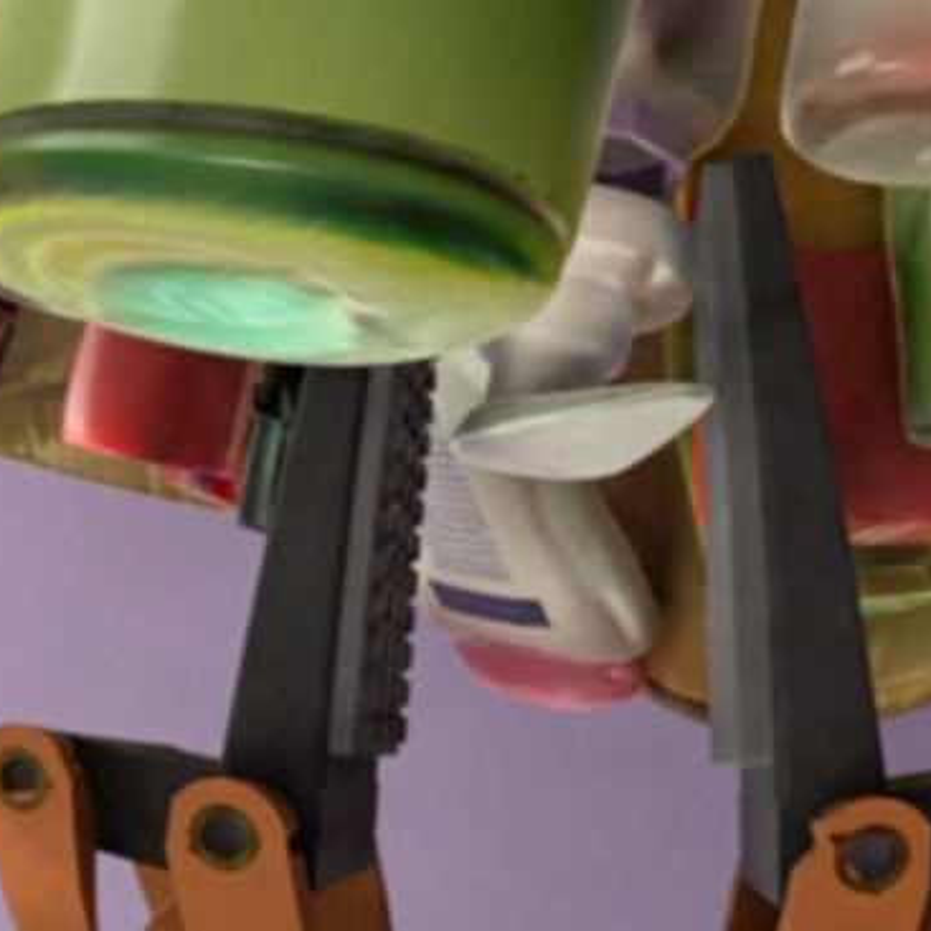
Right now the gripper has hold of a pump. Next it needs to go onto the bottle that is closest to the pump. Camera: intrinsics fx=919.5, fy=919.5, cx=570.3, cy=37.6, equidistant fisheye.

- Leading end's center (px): (574,239)
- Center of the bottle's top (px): (579,171)
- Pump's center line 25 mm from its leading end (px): (553,435)
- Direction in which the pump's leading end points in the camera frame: [0.09, -0.77, 0.64]
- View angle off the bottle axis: 67°
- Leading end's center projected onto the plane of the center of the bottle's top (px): (579,190)
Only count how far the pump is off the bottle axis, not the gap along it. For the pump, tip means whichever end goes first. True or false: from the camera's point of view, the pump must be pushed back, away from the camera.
False
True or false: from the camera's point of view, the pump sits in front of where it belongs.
False
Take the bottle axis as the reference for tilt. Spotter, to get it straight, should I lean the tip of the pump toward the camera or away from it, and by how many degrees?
Toward the camera, 8°
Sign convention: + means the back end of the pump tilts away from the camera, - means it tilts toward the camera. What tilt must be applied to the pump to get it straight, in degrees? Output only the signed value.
+8
